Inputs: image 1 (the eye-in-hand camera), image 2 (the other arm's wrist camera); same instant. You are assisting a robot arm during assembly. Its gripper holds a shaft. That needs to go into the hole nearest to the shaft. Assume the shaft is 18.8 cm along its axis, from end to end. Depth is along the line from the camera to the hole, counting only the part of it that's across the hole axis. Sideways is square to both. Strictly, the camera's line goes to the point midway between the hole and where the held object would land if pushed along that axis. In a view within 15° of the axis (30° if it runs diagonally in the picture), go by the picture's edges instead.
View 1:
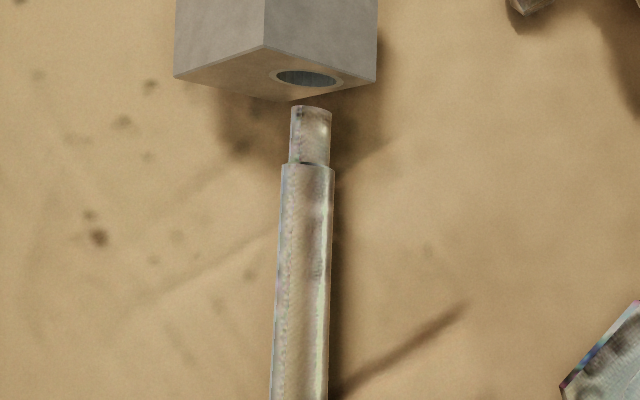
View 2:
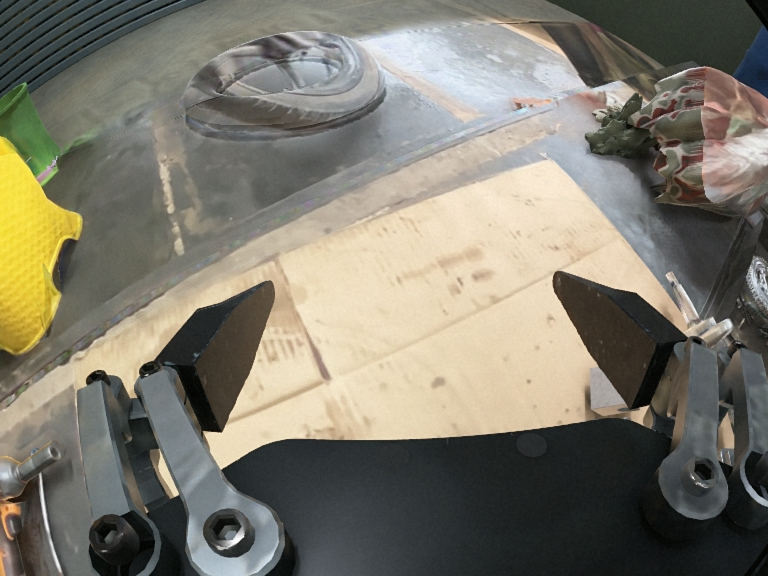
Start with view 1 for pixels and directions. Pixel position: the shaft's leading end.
[311, 110]

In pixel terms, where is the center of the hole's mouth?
[306, 79]

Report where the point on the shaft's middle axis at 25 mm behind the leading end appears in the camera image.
[307, 200]

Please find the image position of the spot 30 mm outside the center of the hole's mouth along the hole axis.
[303, 187]

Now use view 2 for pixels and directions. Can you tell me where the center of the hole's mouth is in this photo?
[625, 409]

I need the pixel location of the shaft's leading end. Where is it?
[626, 418]

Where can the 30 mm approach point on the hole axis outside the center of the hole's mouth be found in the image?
[625, 439]

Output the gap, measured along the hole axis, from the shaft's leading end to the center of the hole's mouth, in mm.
8.6

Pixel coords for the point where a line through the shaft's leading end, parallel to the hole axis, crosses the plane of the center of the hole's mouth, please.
[626, 409]

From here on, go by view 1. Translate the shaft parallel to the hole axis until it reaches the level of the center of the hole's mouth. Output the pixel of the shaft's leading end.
[312, 79]

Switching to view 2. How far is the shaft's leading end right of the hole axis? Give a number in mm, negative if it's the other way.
1.4

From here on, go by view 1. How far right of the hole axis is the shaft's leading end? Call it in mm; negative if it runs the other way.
1.6

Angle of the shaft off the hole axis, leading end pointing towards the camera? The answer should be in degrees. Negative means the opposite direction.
-1.0
